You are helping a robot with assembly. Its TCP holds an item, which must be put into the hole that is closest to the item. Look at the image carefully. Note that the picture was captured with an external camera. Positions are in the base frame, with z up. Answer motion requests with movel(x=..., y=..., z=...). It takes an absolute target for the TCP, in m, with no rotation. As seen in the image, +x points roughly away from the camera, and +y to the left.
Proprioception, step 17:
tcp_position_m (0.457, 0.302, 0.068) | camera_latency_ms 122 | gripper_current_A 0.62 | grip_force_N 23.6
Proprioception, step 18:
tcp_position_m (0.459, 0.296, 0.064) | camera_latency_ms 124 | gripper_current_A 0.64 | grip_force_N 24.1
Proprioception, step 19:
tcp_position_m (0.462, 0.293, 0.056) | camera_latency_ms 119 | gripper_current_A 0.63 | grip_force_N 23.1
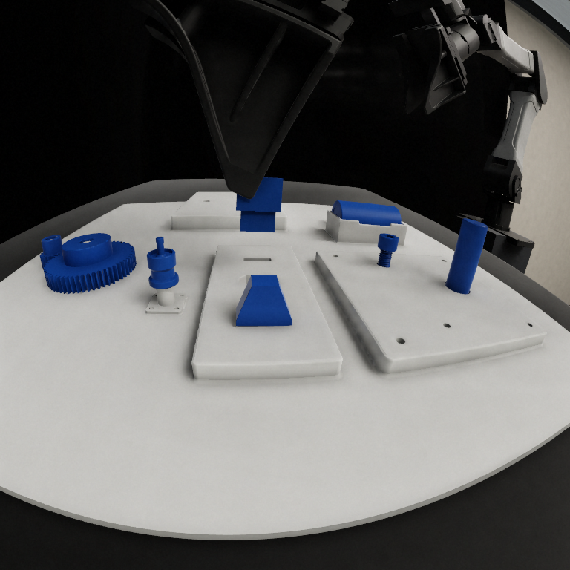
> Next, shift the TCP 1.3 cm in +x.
movel(x=0.475, y=0.293, z=0.056)
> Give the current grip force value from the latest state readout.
23.1 N
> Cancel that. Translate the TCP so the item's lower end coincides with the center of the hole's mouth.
movel(x=0.454, y=0.293, z=0.033)
